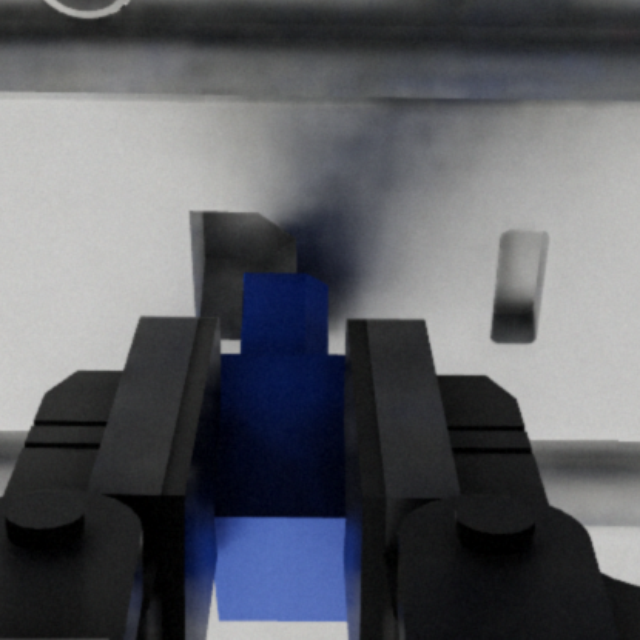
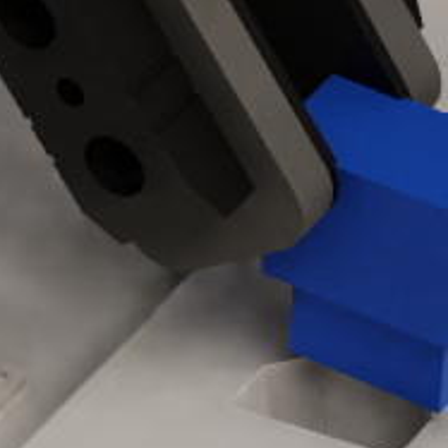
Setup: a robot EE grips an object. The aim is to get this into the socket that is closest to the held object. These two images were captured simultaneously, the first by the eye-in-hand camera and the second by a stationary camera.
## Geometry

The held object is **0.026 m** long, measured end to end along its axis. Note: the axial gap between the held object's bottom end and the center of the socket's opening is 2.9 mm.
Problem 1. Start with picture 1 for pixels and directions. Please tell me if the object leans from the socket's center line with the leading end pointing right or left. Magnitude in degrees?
1° left
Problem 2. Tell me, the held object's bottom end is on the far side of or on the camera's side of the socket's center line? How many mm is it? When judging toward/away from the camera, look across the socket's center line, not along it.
2.6 mm to the far side
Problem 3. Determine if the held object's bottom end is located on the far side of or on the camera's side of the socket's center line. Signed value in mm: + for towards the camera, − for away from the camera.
-2.6
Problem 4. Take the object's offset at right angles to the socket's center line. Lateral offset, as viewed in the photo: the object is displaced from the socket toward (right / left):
Right
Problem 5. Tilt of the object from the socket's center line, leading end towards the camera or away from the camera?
Towards
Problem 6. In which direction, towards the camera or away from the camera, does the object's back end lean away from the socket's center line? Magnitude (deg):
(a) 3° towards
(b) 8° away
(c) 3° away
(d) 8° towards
b
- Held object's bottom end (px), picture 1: (287, 320)
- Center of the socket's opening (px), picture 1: (244, 278)
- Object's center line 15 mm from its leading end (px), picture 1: (284, 457)
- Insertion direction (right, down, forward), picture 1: [0.02, -0.65, 0.76]
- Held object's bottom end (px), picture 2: (384, 358)
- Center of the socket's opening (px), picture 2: (338, 399)
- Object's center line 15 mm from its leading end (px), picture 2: (393, 238)
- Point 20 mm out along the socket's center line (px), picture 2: (321, 231)
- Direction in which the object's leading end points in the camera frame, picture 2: [0.06, 0.73, 0.68]
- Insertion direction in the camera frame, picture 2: [0.18, 0.77, 0.61]
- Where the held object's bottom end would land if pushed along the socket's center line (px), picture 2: (386, 381)
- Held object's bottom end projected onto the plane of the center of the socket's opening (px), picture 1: (288, 298)
